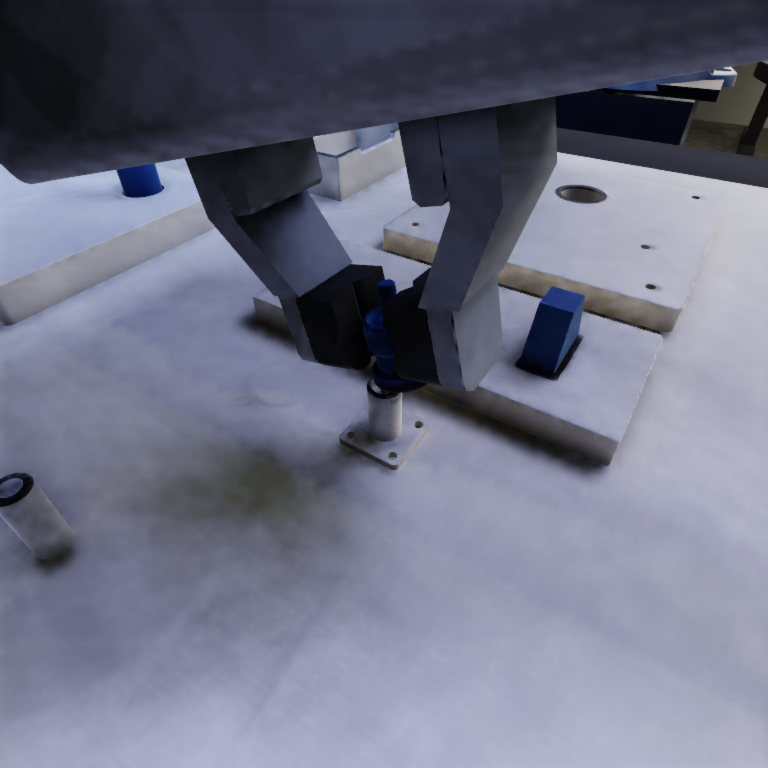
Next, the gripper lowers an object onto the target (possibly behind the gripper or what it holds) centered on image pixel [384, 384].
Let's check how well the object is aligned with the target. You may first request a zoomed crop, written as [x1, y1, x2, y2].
[300, 240, 530, 470]
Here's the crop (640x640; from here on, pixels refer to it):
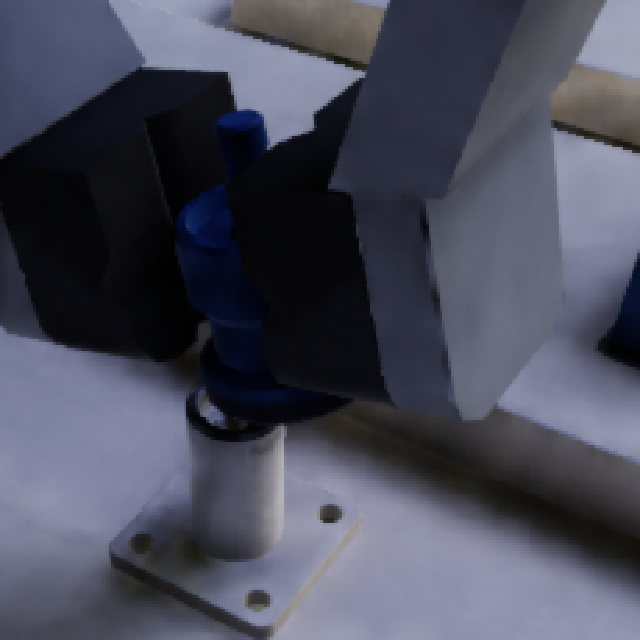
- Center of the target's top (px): (235, 403)
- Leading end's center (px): (294, 376)
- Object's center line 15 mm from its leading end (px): (257, 204)
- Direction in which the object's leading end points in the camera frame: [0.21, 0.83, 0.52]
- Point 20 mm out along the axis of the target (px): (233, 203)
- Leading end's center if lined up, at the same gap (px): (235, 344)
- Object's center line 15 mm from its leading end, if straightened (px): (299, 217)
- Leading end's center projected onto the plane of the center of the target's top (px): (293, 435)

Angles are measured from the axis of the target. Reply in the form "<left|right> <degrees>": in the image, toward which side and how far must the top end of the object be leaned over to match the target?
right 12

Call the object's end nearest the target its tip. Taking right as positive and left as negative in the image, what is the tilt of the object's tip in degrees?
12°

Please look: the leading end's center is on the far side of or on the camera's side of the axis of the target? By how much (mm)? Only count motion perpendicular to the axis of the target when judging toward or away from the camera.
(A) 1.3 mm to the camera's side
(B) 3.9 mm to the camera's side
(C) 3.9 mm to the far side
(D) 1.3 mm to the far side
B

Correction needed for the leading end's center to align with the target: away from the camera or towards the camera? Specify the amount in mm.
3.9 mm away

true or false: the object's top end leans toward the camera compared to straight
false

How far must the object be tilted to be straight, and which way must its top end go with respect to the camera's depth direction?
9 degrees, top end toward the camera
